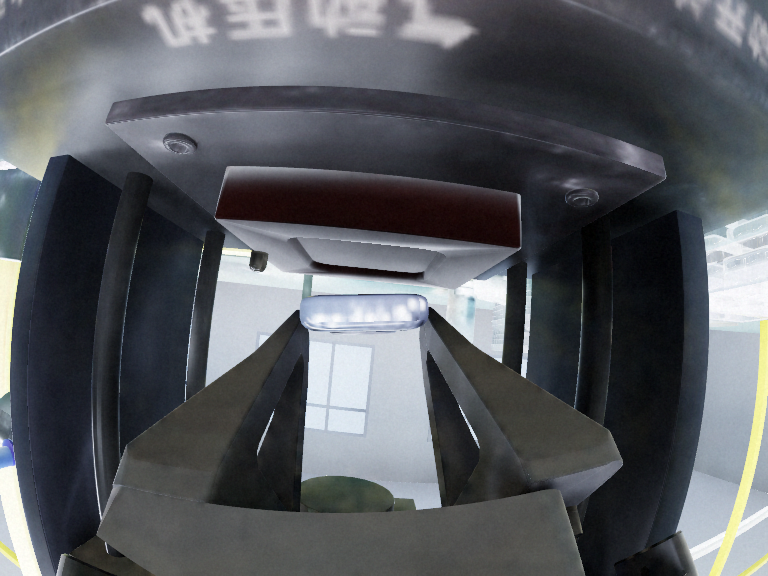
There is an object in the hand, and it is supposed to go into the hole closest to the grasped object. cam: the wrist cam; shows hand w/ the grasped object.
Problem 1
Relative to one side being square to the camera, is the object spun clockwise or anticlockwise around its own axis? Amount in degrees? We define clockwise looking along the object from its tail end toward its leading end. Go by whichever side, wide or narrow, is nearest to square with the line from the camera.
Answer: clockwise, 2 degrees

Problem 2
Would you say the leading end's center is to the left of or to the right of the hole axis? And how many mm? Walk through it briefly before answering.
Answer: Leading end at [362, 300], hole at [366, 263]
Gap along the axis ≈ 12.8 mm
Pushed straight in, it lands at [366, 263]
Its miss has a component of 0.1 px to the left
Scale that way ≈ 2.92 px/mm
Offset = 0.1 / 2.92 = 0.0 mm
Final answer: 0.0 mm

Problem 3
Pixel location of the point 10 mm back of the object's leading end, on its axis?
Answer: [363, 330]

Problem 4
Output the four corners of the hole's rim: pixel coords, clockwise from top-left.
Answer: [280, 235], [452, 252], [424, 282], [311, 270]

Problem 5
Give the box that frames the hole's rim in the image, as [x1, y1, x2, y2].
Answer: [280, 235, 452, 282]

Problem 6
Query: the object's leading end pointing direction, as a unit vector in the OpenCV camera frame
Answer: [-0.03, -0.99, 0.12]

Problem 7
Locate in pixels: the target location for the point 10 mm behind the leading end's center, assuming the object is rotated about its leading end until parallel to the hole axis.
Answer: [359, 329]

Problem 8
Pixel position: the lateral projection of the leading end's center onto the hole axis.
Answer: [362, 300]
